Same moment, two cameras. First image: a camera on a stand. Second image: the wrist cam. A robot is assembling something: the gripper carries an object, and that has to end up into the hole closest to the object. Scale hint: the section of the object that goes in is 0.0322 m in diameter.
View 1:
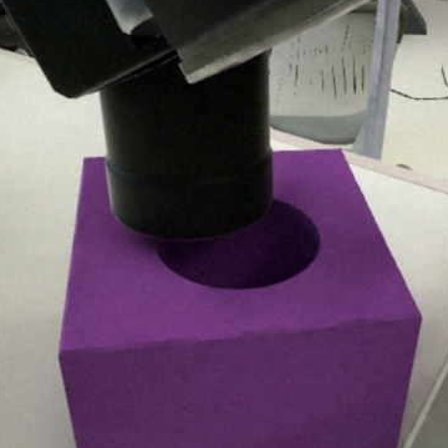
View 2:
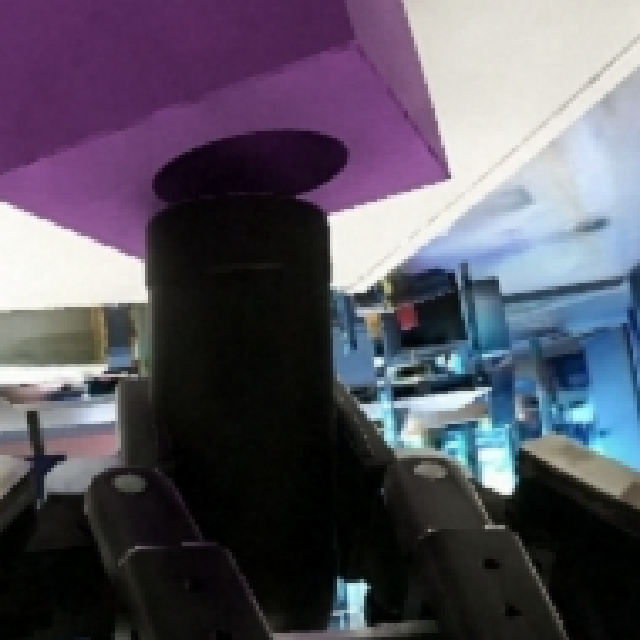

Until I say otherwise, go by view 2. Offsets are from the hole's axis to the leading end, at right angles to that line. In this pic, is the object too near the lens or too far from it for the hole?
Too far

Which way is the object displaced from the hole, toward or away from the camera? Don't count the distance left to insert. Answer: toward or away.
away

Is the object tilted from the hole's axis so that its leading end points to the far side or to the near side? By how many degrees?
near side, 3.6°

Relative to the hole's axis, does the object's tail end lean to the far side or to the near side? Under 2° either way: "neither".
far side

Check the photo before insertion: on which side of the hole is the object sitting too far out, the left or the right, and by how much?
The left, 3.6 mm

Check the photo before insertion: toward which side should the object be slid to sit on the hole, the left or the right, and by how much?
The right, 3.6 mm

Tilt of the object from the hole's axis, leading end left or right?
right

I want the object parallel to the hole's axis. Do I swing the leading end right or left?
left
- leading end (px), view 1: (194, 207)
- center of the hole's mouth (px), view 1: (239, 237)
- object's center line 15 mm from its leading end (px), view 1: (189, 138)
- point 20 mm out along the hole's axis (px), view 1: (239, 149)
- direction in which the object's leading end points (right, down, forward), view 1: [-0.05, 0.89, 0.45]
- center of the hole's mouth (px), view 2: (251, 173)
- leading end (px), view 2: (236, 216)
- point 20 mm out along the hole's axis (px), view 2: (270, 291)
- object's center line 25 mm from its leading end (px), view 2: (241, 360)
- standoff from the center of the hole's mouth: 0.0032 m
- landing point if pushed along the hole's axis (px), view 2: (233, 198)
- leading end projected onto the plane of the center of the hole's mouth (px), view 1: (195, 220)
